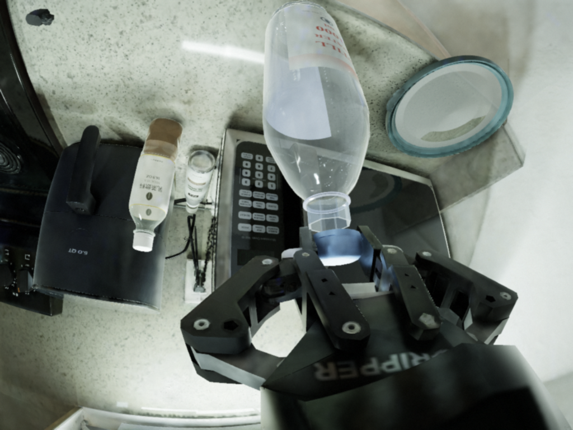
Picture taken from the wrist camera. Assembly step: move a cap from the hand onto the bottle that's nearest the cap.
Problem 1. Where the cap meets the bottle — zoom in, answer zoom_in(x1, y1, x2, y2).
zoom_in(290, 180, 390, 280)
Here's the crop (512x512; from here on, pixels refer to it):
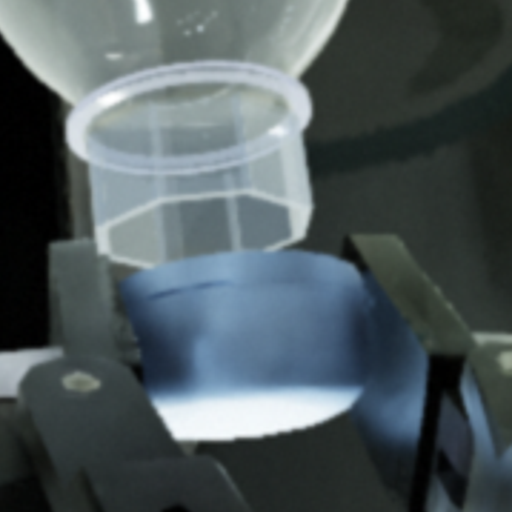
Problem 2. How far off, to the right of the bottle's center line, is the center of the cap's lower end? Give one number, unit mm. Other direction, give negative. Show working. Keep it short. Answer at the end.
Leading end at [231, 291], bottle at [203, 234]
Gap along the axis ≈ 4.4 mm
Pushed straight on, it lands at [227, 258]
Its miss has a component of 21.3 px to the right
Scale that way ≈ 8.19 px/mm
Offset = 21.3 / 8.19 = 2.6 mm
Answer: +2.6
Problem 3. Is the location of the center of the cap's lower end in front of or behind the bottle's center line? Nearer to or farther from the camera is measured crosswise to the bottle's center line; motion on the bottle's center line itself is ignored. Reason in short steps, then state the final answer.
Leading end at [231, 291], bottle at [203, 234]
Gap along the axis ≈ 4.4 mm
Pushed straight on, it lands at [227, 258]
Its miss has a component of 26.5 px away from the viewer
Scale that way ≈ 2.67 px/mm
Offset = 26.5 / 2.67 = 9.9 mm
Answer: Behind
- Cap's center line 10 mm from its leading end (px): [237, 369]
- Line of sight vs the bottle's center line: 70°
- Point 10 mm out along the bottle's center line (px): [211, 315]
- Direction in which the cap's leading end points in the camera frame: [-0.02, -0.92, 0.39]
